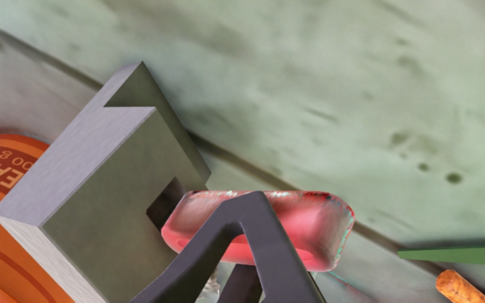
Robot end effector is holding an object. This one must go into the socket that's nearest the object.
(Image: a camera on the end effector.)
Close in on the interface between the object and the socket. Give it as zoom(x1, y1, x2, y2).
zoom(90, 23, 370, 303)
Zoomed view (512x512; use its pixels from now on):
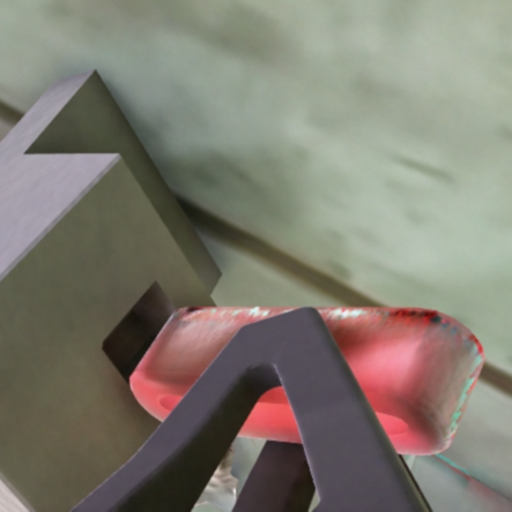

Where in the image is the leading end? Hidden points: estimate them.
(157, 368)

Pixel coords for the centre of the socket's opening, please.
(151, 344)

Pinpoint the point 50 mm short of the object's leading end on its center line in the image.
(377, 380)

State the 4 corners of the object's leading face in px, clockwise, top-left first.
(166, 319), (190, 353), (148, 418), (121, 385)

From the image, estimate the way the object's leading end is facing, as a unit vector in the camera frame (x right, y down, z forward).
[-0.79, 0.04, 0.61]

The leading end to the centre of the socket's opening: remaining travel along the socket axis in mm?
2.7 mm

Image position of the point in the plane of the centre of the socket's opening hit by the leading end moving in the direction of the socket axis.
(148, 366)

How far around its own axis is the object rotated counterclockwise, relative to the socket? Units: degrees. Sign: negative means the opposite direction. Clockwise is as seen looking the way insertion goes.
1

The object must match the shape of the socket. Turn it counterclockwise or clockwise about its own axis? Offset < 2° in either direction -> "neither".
neither

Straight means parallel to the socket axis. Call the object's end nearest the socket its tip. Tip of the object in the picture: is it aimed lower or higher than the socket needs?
lower

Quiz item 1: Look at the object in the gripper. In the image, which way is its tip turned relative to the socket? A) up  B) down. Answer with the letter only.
B

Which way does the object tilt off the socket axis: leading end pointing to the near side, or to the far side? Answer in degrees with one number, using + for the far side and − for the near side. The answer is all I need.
-3
